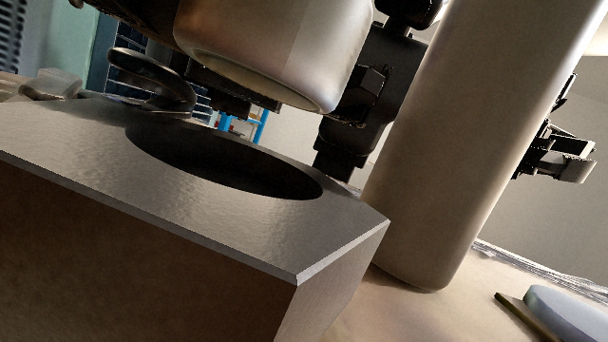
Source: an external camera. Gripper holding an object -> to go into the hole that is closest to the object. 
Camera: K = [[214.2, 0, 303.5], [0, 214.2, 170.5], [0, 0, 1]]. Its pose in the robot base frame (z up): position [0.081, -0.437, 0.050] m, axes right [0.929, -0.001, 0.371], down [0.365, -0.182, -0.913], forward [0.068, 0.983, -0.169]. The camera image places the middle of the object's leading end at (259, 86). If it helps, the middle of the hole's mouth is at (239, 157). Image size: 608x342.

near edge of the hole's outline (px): (230, 187)
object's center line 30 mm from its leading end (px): (286, 7)
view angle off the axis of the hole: 78°
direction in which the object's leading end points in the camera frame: [-0.37, 0.92, 0.15]
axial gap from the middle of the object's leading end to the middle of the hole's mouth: 26.3 mm
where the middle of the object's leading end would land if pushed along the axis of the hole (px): (237, 148)
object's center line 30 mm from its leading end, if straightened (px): (286, 6)
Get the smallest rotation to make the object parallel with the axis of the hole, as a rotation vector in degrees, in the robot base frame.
[1, 0, 0]
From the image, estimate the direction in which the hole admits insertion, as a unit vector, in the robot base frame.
[0.00, 0.00, -1.00]
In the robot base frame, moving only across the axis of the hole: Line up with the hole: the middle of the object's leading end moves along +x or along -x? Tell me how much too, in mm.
+x, 5.0 mm
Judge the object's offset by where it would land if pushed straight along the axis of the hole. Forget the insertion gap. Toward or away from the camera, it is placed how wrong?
Too far away from the camera
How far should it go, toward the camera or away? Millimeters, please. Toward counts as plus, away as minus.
+14.7 mm
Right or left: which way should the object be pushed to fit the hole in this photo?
It should be pushed to the right.
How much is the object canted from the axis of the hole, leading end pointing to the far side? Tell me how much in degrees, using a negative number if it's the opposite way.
-1
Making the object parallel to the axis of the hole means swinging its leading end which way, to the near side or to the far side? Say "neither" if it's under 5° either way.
neither
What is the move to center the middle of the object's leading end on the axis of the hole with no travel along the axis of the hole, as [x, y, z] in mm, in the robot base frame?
[5.0, -13.9, 0.0]
